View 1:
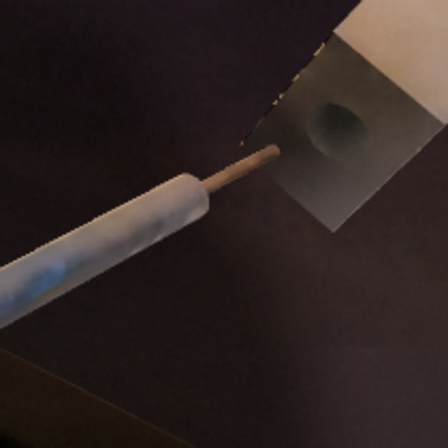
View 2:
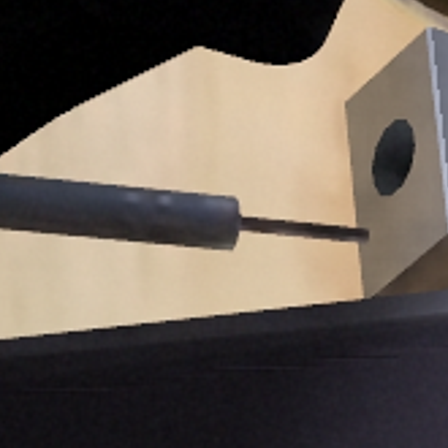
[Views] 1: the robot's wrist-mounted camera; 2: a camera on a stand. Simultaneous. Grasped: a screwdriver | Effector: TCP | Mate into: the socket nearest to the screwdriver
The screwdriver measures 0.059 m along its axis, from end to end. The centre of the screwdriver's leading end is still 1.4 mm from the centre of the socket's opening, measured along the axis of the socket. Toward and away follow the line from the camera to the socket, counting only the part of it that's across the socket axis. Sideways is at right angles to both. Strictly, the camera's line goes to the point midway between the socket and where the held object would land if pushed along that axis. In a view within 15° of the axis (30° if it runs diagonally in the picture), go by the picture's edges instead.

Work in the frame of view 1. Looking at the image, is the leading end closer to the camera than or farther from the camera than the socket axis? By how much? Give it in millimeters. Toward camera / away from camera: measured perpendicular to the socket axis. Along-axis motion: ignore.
8 mm farther
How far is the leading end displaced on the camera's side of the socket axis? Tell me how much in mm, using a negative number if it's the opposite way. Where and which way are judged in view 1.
-8
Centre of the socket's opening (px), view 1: (336, 132)
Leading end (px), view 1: (274, 150)
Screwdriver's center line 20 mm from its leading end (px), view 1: (157, 213)
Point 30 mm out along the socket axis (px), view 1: (204, 289)
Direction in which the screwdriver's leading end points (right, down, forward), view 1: [0.75, -0.32, 0.58]
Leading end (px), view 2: (366, 236)
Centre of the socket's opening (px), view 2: (393, 157)
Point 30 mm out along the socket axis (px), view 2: (142, 86)
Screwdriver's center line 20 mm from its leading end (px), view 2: (179, 218)
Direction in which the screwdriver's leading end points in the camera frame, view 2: [0.92, 0.10, 0.38]
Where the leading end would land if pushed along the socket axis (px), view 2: (378, 239)
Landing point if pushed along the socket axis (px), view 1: (280, 144)
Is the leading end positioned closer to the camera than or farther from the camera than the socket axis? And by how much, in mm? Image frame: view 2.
2 mm closer
